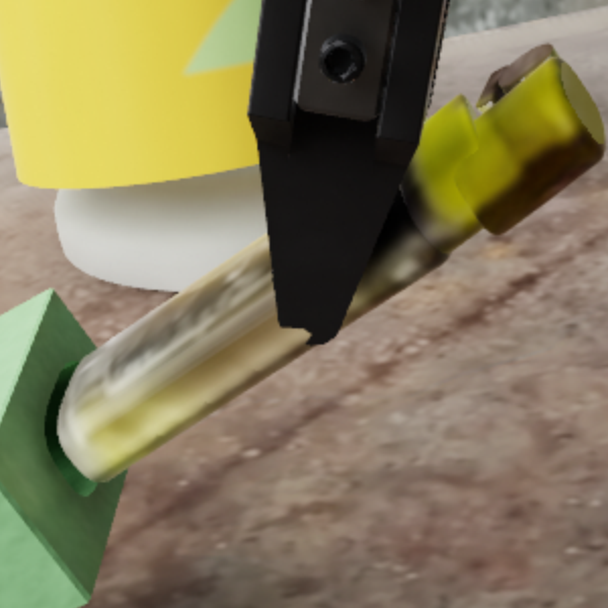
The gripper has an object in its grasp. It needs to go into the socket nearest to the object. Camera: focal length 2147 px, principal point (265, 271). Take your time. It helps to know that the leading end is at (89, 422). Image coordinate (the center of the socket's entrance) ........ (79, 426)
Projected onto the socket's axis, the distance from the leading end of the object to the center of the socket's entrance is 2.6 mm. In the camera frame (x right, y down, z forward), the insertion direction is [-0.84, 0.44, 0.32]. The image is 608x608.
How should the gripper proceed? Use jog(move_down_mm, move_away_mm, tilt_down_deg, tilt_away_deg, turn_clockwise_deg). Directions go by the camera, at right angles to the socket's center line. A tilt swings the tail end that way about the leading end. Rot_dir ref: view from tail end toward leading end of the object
jog(-0.2, 2.1, 6, 3, 0)
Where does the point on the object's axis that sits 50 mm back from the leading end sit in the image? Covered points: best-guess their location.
(374, 227)
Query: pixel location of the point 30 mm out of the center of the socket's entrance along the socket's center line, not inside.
(259, 332)
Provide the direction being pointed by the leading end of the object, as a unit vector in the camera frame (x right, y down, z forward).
[-0.77, 0.53, 0.36]
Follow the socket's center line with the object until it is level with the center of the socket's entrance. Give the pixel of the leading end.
(74, 430)
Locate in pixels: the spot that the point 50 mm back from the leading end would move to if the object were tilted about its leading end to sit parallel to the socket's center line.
(400, 260)
